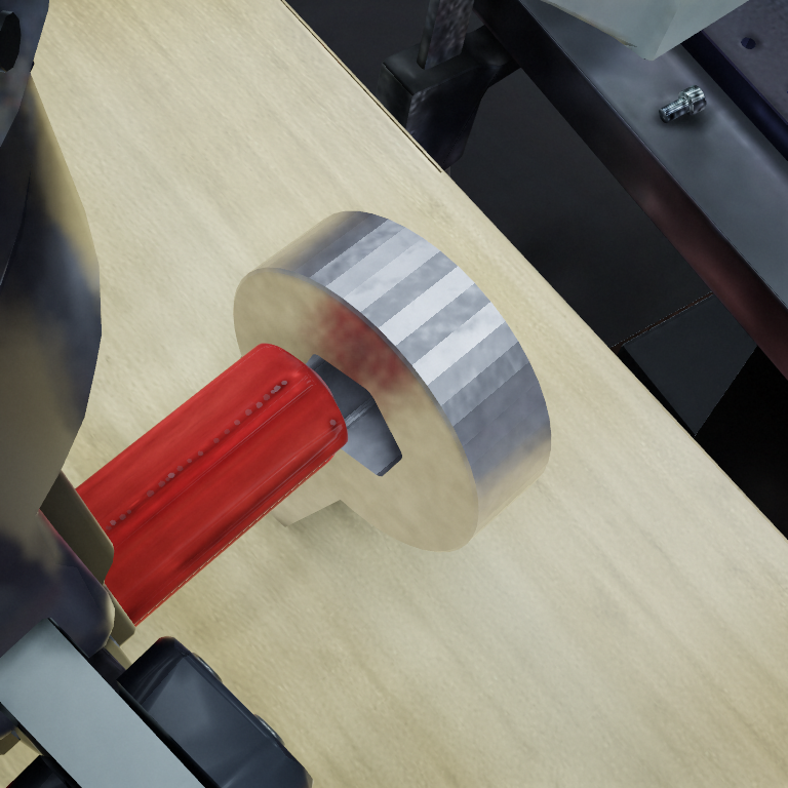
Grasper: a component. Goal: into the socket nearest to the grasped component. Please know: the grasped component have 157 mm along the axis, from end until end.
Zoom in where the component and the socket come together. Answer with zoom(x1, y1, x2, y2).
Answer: zoom(60, 160, 500, 600)
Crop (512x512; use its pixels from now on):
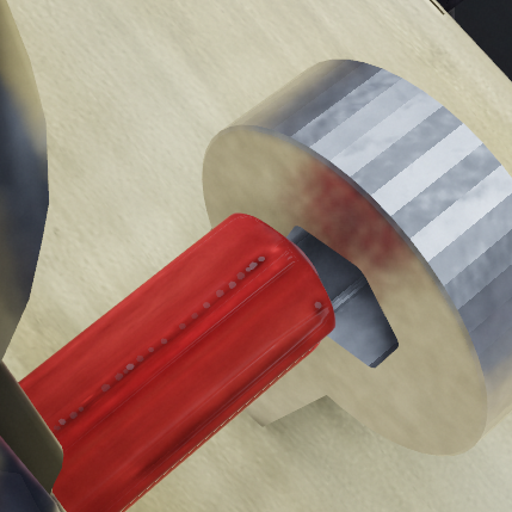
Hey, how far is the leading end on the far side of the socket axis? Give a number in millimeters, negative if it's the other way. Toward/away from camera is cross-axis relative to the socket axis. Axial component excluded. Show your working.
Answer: Leading end at (298, 261), socket at (335, 298)
Gap along the axis ≈ 2.9 mm
Pushed straight in, it lands at (310, 252)
Its miss has a component of 9.6 px nearer to the camera
Scale that way ≈ 2.39 px/mm
Offset = 9.6 / 2.39 = 4.0 mm
=> -4.0
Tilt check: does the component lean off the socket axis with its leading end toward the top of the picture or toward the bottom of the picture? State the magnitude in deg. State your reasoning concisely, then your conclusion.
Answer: Leading end at (298, 261)
30 mm back along its center line: (165, 371)
If it were straight, that would be at (164, 366)
The difference has a component of 4.1 px toward the bottom of the picture
At about 6.18 px/mm, that's 4.1 / 6.18 = 0.7 mm
Its rear end leans asin(0.7 / 30) = 1° that way, so its leading end points toward the top of the picture
=> Up, 1°
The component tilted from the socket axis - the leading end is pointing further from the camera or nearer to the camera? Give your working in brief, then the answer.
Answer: Leading end at (298, 261)
30 mm back along its center line: (165, 371)
If it were straight, that would be at (164, 366)
The difference has a component of 2.1 px further from the camera
At about 1.93 px/mm, that's 2.1 / 1.93 = 1.1 mm
Its rear end leans asin(1.1 / 30) = 2° that way, so its leading end points nearer to the camera
=> Nearer
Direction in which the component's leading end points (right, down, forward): [0.70, -0.59, 0.41]
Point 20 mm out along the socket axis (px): (250, 367)
